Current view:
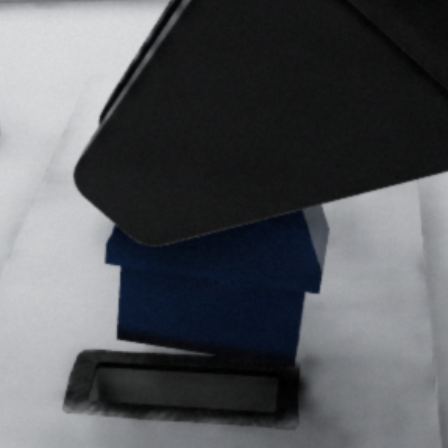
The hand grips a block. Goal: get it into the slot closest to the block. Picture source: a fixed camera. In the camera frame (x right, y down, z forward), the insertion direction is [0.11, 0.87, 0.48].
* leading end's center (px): [208, 336]
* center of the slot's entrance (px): [182, 385]
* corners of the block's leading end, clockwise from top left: [128, 308], [300, 333], [294, 367], [116, 339]
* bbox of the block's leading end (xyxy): [116, 308, 300, 367]
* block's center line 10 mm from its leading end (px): [216, 254]
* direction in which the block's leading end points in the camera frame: [0.03, 0.86, 0.51]
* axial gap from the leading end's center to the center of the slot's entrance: 4 mm
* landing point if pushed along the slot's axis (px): [208, 369]
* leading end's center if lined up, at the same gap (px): [181, 353]
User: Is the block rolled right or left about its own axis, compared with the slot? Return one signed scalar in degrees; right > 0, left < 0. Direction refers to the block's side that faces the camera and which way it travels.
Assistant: -3.2
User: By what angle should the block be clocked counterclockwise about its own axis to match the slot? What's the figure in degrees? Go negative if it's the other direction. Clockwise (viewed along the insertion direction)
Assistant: +3.2
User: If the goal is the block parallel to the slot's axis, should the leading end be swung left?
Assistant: no
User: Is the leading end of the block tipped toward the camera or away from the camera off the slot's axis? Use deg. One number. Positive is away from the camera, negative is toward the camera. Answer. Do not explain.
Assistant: +0.9
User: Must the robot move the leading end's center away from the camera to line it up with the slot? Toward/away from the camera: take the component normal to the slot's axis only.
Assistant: no
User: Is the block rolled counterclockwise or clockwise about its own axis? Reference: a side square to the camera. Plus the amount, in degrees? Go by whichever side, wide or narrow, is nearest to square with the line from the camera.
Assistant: clockwise, 5.2°
